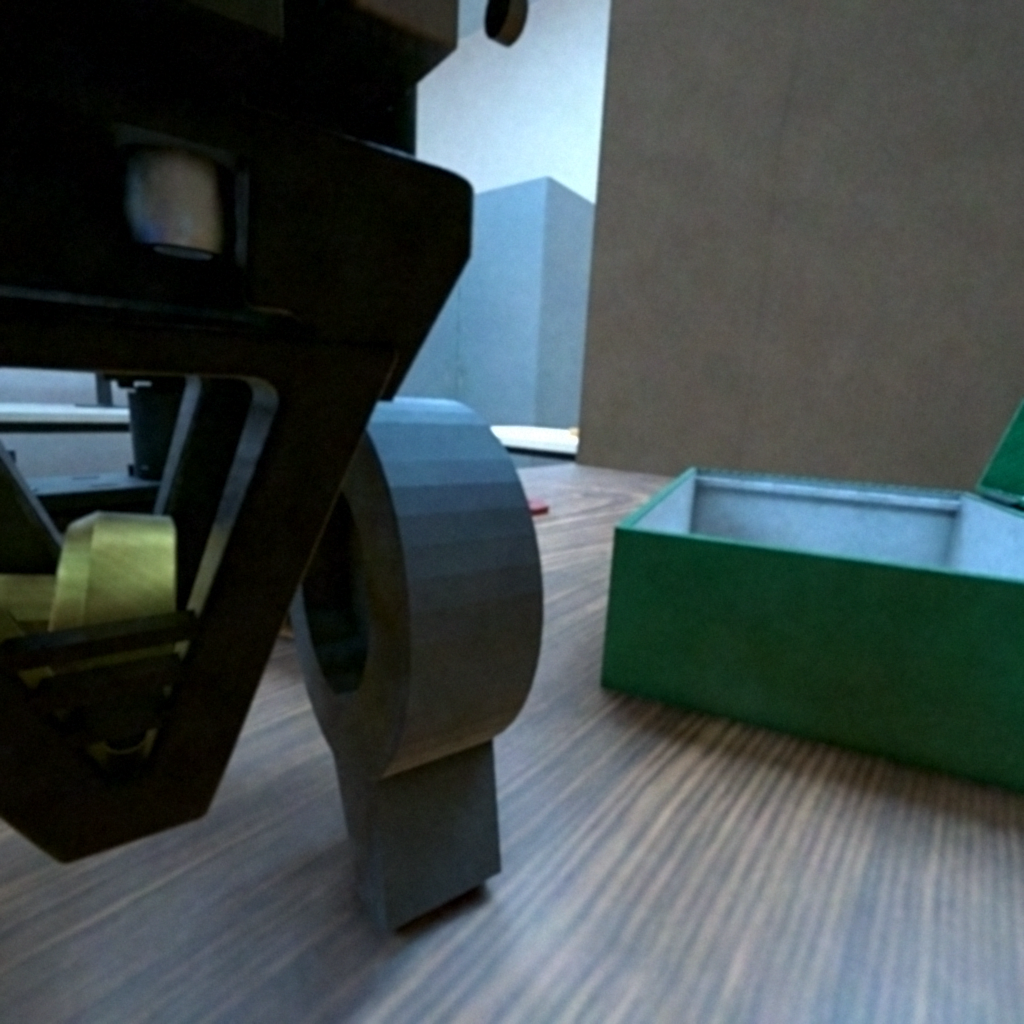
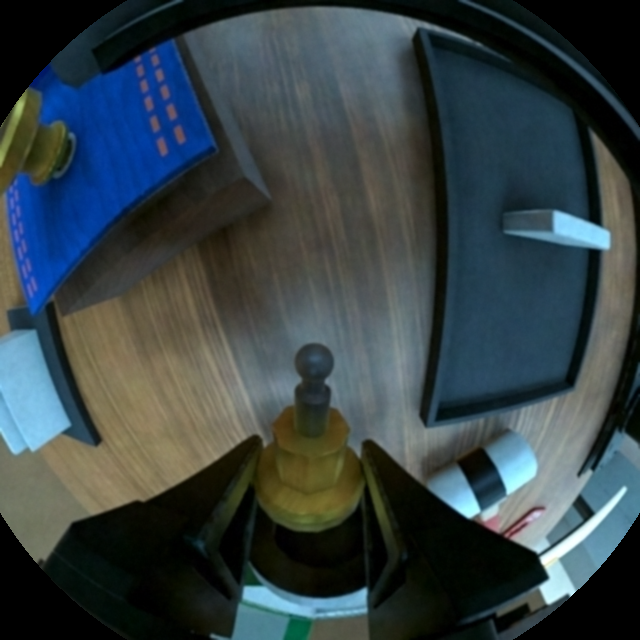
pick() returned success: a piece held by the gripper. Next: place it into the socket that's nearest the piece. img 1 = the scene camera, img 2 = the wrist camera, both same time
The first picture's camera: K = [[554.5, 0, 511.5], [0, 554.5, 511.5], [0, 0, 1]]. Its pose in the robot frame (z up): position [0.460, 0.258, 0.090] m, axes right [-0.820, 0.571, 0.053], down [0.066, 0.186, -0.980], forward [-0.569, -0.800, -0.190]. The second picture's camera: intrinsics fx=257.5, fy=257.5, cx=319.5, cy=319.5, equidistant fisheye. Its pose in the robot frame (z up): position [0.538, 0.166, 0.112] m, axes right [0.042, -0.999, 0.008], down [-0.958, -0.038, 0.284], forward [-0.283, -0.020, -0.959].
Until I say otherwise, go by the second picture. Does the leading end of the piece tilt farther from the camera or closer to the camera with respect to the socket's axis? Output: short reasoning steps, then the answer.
If it were straight, the piece would be seen about 37° from end-on
It's seen about 28° from end-on
Its back end leans 37 - 28 = 9° closer to the camera, so its leading end points farther from the camera
=> Farther
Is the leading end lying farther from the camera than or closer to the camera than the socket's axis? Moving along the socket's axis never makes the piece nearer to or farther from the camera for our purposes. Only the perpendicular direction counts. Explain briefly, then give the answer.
The second picture: leading end at [308, 484], socket at [321, 526]
The first picture: leading end at [159, 647], socket at [328, 584]
Let g be the gap along the axis, d the offset away from the second picture's camera, and s the offset to the right in the second picture
s ≈ -5.9 mm
In the second picture it looks 15.5 mm out along the axis: 0.47 g + 0.88 d + 0.05 s = 15.5
In the first picture it looks 24.6 mm out along the axis: 0.96 g + 0.1 d + 0.25 s = 24.6
Solving: g = 26.8 mm, d = 3.6 mm
=> Farther
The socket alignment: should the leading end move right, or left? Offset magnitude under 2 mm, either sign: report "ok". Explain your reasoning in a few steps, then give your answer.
Leading end at [308, 484], socket at [321, 526]
Gap along the axis ≈ 26.8 mm
Pushed straight in, it lands at [307, 518]
Its miss has a component of 13.8 px left
Scale that way ≈ 2.35 px/mm
Offset = 13.8 / 2.35 = 5.9 mm
=> Right
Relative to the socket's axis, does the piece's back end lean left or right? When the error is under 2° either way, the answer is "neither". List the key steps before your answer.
Leading end at [308, 484]
50 mm back along its center line: [313, 381]
If it were straight, that would be at [311, 365]
The difference has a component of 3.3 px right
At about 4.05 px/mm, that's 3.3 / 4.05 = 0.8 mm
Its back end leans asin(0.8 / 50) = 1° that way, so its leading end points left
=> neither
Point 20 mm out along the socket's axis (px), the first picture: [204, 602]
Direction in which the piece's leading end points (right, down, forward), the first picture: [0.81, 0.08, 0.58]
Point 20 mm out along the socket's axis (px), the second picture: [323, 503]
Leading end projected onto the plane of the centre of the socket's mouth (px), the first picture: [338, 616]
